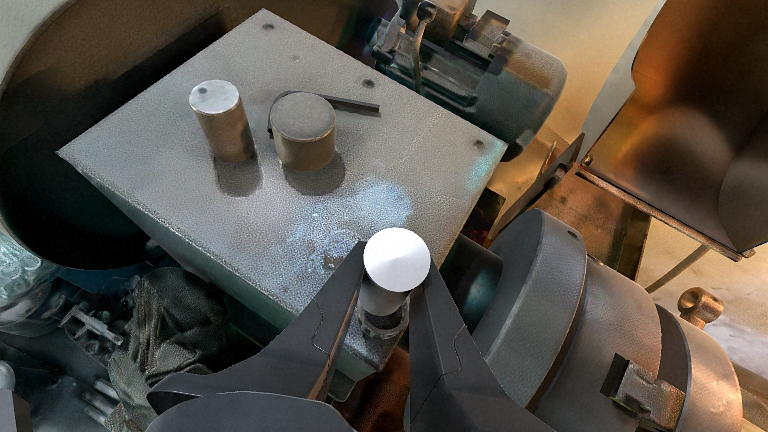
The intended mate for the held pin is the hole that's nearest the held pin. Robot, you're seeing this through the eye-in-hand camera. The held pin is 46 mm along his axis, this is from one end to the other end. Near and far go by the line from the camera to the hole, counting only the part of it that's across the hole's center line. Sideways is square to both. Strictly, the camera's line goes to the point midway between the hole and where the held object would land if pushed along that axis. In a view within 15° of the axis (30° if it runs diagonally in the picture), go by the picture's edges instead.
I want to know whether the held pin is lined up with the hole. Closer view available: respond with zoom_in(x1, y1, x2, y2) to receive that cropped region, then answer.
zoom_in(320, 230, 450, 360)
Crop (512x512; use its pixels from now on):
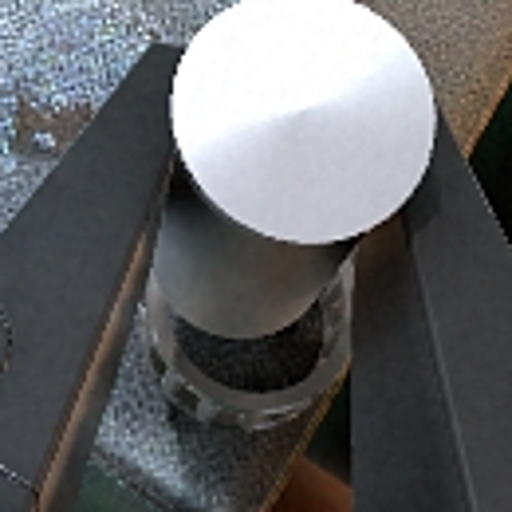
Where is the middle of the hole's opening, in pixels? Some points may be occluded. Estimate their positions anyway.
(256, 299)
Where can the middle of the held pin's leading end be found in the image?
(239, 247)
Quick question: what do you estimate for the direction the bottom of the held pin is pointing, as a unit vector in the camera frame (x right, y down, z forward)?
[-0.12, 0.44, 0.89]
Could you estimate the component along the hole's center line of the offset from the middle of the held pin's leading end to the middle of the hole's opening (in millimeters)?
6.4
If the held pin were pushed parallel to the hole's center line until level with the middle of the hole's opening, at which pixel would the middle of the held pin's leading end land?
(231, 262)
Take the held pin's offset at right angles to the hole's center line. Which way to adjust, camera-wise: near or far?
Near.
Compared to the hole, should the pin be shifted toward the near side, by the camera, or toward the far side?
Toward the near side, 2.2 mm.
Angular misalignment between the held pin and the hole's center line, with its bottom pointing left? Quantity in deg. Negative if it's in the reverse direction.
0
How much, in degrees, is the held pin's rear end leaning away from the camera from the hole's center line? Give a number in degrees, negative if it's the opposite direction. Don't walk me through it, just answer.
-1
